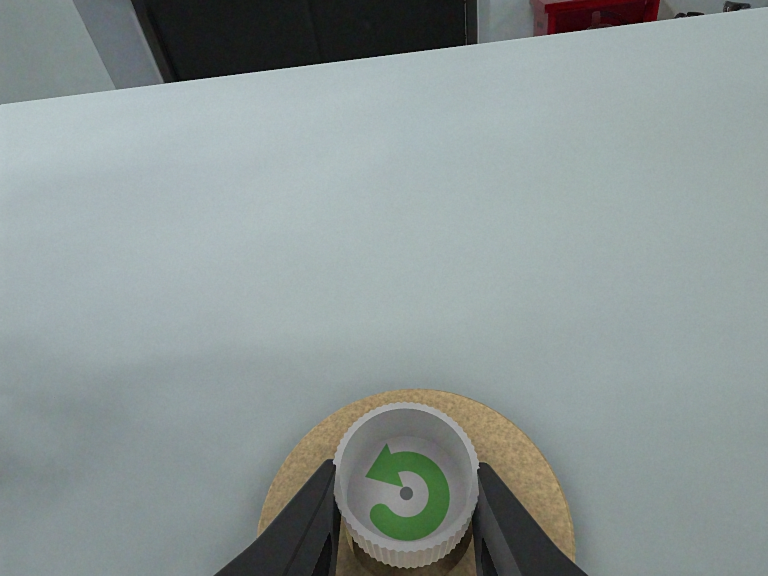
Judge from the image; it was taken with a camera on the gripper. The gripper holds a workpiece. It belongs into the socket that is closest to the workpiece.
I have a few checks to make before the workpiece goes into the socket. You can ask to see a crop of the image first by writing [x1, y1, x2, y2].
[310, 366, 520, 576]
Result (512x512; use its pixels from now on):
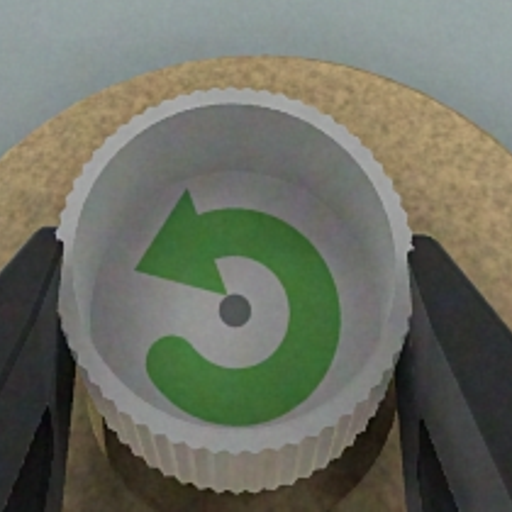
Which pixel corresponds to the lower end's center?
(234, 316)
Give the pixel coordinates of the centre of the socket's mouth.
(240, 358)
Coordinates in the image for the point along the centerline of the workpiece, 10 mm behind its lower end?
(233, 280)
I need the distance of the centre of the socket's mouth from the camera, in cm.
13.0 cm
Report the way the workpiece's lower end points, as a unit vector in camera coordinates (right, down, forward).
[0.04, 0.67, 0.74]
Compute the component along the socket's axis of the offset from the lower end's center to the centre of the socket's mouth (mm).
8.4
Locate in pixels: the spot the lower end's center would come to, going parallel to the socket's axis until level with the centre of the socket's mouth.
(243, 355)
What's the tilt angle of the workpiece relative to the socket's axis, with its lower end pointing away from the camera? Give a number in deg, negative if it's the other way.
9.2
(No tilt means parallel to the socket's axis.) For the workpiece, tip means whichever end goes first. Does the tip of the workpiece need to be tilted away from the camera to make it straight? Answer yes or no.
no
